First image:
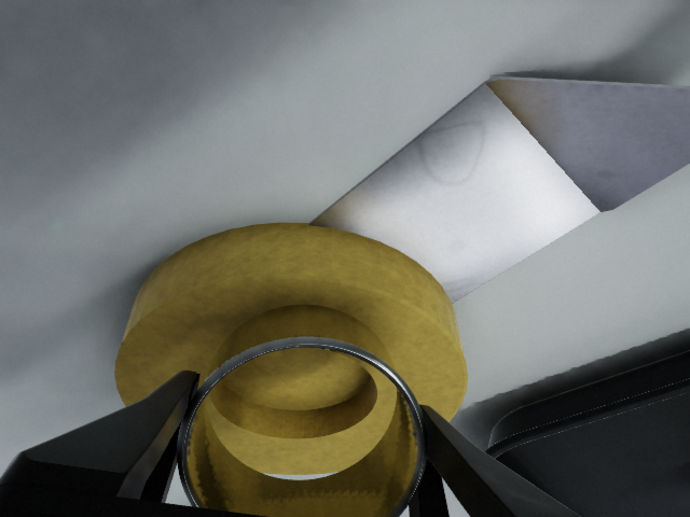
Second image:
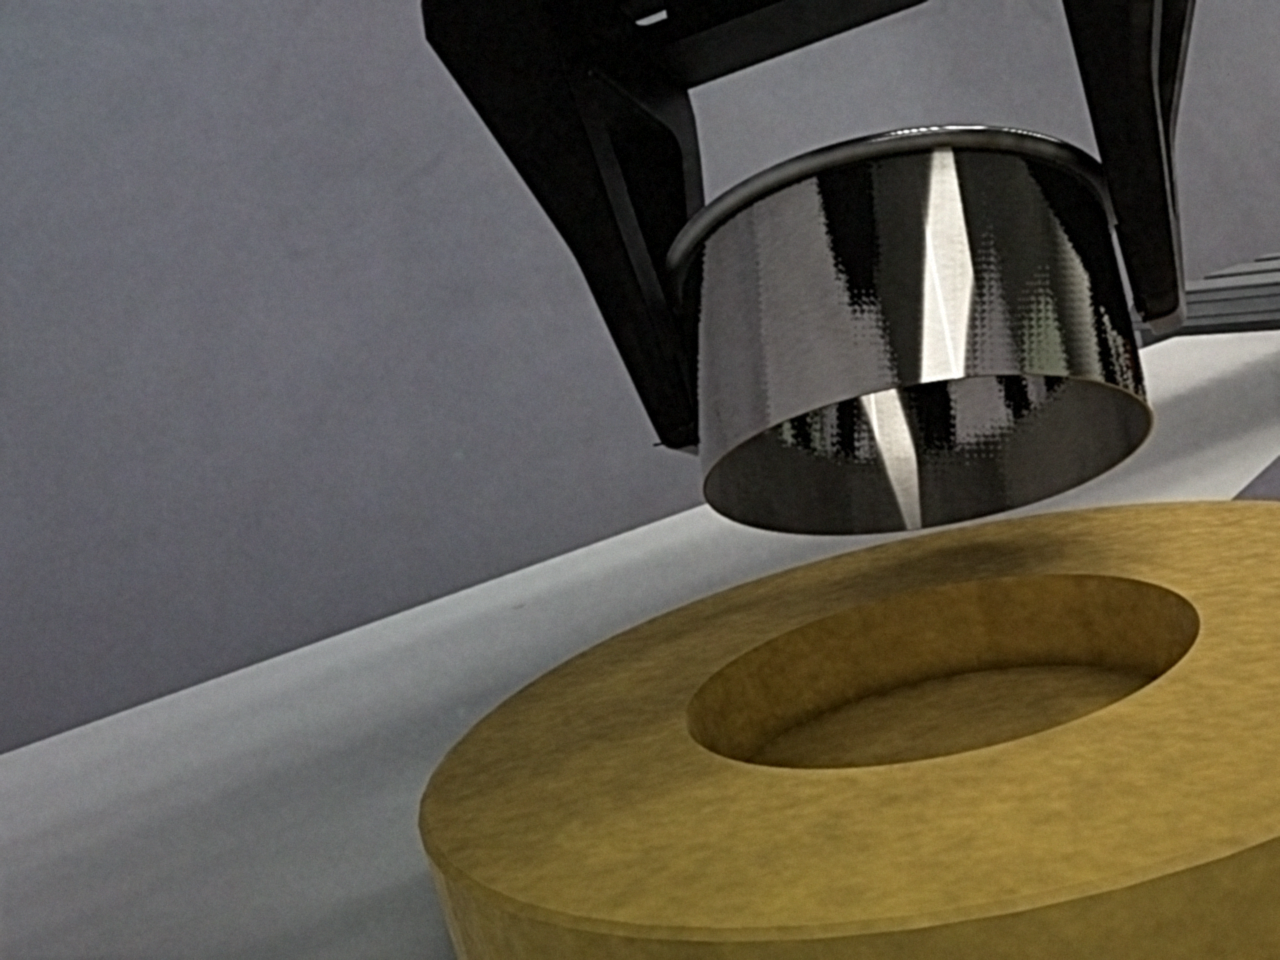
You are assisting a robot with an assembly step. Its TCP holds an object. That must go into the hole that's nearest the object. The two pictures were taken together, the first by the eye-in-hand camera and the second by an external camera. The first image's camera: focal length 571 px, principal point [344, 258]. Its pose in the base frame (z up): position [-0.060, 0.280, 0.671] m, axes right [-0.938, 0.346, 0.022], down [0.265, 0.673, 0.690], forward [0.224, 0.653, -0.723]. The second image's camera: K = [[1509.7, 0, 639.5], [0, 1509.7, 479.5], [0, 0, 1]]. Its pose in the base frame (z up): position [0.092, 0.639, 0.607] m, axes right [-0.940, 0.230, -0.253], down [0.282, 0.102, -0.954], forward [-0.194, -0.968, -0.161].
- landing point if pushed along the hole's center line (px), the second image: [952, 589]
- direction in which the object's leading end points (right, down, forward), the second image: [0.10, 0.94, -0.34]
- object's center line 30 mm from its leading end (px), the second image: [892, 283]
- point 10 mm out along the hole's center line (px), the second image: [915, 587]
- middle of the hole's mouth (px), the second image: [932, 659]
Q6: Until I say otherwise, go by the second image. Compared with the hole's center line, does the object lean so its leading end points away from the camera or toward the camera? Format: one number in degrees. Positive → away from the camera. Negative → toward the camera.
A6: -30
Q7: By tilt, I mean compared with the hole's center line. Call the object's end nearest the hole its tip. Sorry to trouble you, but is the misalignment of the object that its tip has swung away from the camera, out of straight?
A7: No
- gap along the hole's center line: 1.93 cm
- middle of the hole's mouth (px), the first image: [294, 396]
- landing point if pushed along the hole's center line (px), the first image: [304, 350]
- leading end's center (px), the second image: [924, 465]
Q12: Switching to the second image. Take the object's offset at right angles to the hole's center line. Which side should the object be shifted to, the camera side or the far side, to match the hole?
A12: The camera side, 30.3 mm.
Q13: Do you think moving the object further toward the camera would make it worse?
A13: No
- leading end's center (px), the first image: [302, 396]
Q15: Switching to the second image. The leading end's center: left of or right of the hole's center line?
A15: right
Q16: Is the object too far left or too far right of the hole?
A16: right
